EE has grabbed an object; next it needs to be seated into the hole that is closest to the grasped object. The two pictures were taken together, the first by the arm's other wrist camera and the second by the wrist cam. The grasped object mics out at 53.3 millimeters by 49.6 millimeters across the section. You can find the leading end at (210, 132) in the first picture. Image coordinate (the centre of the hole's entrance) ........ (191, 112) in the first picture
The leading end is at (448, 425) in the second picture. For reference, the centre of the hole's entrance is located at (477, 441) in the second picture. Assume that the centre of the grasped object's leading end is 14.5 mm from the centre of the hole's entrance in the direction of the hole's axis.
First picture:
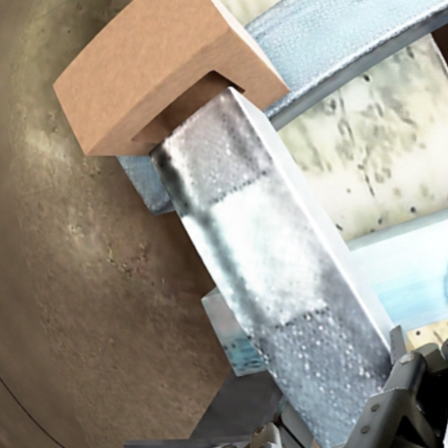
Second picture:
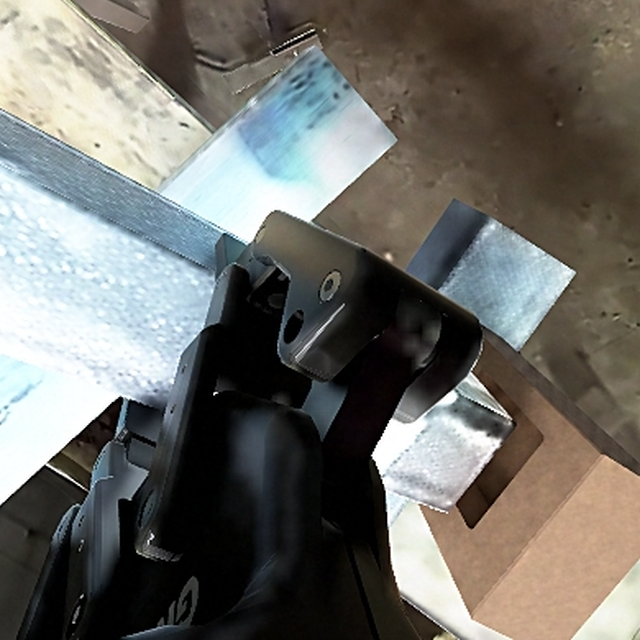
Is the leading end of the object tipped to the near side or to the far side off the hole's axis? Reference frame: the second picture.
Far side
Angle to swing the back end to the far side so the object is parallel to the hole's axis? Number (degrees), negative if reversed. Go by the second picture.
9
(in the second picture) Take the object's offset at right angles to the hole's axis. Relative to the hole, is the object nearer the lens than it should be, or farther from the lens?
Farther
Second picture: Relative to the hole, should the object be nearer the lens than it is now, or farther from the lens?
Nearer
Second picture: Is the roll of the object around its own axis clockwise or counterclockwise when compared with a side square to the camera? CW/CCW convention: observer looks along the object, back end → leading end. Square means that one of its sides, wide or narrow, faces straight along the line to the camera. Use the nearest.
Clockwise
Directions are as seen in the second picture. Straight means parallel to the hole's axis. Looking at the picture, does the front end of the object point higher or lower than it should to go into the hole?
higher
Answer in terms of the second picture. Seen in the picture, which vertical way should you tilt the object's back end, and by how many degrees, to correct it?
Up, 4°
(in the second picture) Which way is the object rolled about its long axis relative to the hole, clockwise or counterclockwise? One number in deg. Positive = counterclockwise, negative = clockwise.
-1
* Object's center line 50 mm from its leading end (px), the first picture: (254, 210)
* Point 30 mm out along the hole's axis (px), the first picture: (219, 157)
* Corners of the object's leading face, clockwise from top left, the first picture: (146, 154), (230, 85), (266, 115), (196, 168)
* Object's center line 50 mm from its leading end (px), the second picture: (375, 392)
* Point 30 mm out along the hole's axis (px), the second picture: (430, 414)
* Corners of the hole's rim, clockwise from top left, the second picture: (482, 367), (546, 437), (470, 532), (422, 445)
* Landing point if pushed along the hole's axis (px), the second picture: (470, 438)
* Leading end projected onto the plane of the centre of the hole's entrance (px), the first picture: (197, 111)
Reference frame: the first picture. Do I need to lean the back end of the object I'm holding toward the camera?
No.
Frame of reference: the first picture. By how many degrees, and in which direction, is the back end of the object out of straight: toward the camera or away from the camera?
10°, toward the camera
